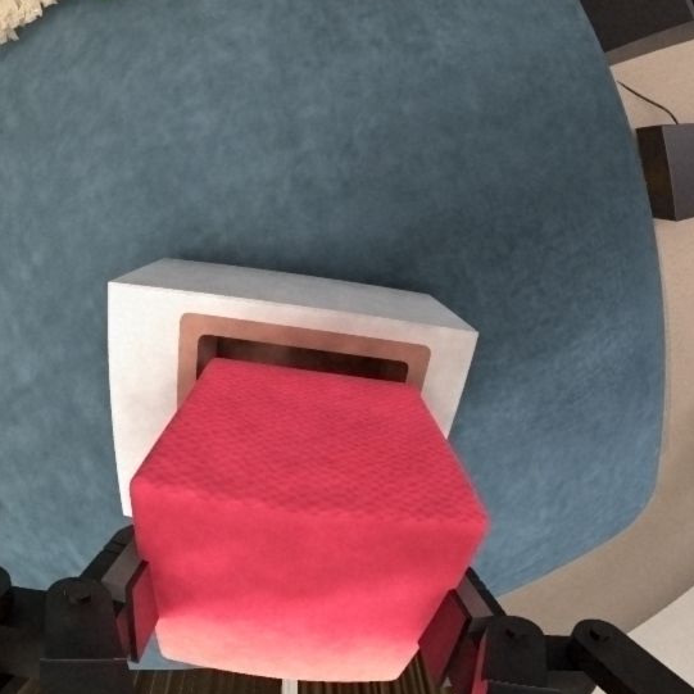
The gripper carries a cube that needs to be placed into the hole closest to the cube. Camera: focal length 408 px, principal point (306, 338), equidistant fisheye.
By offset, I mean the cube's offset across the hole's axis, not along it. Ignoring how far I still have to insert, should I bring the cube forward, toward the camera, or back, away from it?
I should bring it forward.

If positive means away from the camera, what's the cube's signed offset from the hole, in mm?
+5.9 mm
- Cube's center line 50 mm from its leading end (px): (297, 559)
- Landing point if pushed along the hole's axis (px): (301, 454)
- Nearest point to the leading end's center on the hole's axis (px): (291, 443)
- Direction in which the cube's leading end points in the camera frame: [0.01, -0.30, 0.95]
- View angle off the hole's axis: 33 degrees

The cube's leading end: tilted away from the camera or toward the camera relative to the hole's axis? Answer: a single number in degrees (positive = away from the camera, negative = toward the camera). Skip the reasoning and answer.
1

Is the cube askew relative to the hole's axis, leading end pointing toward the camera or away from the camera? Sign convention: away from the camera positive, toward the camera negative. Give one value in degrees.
1
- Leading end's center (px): (301, 457)
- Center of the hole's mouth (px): (291, 441)

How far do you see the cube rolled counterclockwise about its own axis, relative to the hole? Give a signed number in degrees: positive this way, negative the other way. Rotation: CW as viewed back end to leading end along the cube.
0
